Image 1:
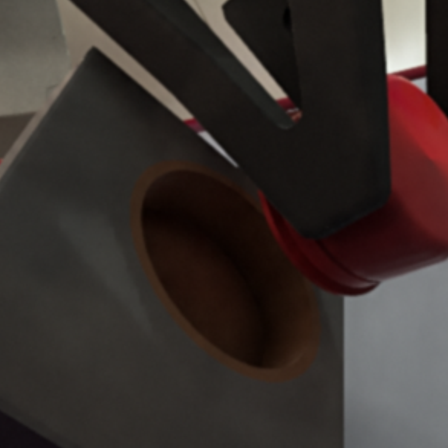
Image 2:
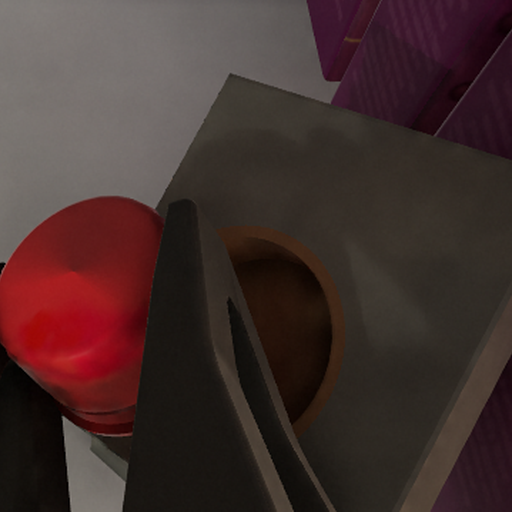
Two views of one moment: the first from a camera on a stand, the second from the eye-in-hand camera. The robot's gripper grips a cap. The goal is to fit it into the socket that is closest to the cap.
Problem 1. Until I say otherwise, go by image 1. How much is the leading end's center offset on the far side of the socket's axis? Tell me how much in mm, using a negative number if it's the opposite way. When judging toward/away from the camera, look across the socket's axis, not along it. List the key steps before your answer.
Image 1: leading end at [323, 203], socket at [232, 263]
Image 2: leading end at [139, 342], socket at [225, 341]
Let g be the gap along the axis, d the offset away from image 1's camera, and s the offset downward in image 1
s ≈ 1.1 mm
In image 1 it looks 18.2 mm out along the axis: 0.84 g + 0.54 d = 18.2
In image 2 it looks 6.8 mm across the axis (down is positive): 0.89 d - 0.45 s = 6.8
Solving: g = 16.4 mm, d = 8.2 mm
So: 8.2
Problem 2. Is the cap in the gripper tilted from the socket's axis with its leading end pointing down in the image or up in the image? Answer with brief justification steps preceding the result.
Leading end at [323, 203]
20 mm back along its center line: [424, 157]
If it were straight, that would be at [418, 132]
The difference has a component of 23.7 px down in the image
At about 6.6 px/mm, that's 23.7 / 6.6 = 3.6 mm
Its back end leans asin(3.6 / 20) = 10° that way, so its leading end points up in the image
So: Up
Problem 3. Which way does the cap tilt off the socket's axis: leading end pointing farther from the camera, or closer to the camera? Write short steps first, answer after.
If it were straight, the cap would be seen about 66° from end-on
It's seen about 56° from end-on
Its back end leans 66 - 56 = 10° closer to the camera, so its leading end points farther from the camera
So: Farther
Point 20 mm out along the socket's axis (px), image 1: [318, 198]
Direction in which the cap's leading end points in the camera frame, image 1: [-0.68, 0.34, 0.65]
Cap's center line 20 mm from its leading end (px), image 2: [77, 276]
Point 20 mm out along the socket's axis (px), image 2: [169, 310]
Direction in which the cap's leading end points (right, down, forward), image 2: [0.42, 0.55, 0.72]
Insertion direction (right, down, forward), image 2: [0.49, 0.32, 0.81]
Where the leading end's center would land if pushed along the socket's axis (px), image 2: [187, 364]
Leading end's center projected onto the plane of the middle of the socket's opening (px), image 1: [256, 253]
